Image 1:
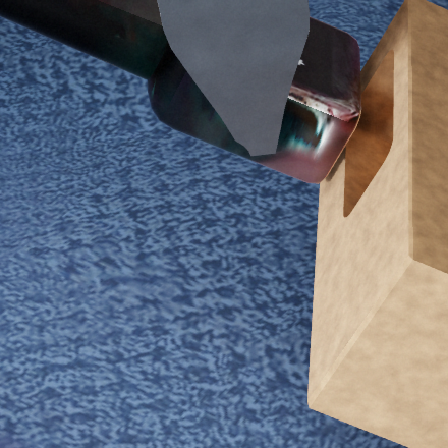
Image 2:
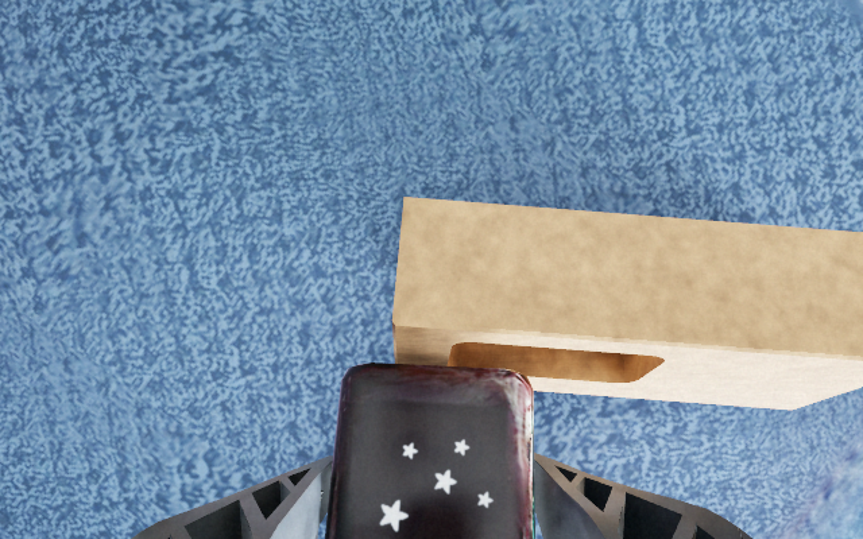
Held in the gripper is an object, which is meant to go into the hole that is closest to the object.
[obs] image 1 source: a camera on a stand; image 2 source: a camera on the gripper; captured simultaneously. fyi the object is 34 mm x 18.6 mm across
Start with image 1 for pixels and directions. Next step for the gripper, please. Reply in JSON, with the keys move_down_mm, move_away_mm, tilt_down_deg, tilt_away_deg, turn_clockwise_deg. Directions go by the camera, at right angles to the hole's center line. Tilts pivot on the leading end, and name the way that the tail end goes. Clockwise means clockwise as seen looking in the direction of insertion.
{"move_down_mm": 1.4, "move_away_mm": -21.5, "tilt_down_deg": -1, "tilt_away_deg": 1, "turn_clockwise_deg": 2}
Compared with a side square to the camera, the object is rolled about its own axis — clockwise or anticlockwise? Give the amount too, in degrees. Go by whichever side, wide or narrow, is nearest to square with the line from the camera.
Clockwise, 30°
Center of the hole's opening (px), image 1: [368, 131]
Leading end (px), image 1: [340, 111]
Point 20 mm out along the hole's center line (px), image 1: [272, 90]
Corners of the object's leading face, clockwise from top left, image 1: [360, 33], [363, 122], [320, 193], [320, 102]
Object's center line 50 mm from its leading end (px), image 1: [108, 16]
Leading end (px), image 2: [437, 376]
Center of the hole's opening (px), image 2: [549, 364]
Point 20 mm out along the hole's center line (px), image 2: [550, 485]
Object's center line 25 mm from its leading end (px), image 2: [430, 520]
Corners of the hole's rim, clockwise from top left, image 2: [453, 340], [672, 357], [631, 384], [445, 370]
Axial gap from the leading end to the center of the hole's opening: 1.3 mm
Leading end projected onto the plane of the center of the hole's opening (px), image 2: [437, 370]
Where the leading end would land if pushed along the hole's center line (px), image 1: [346, 114]
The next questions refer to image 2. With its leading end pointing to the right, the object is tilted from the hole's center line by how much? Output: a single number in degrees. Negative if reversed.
-1
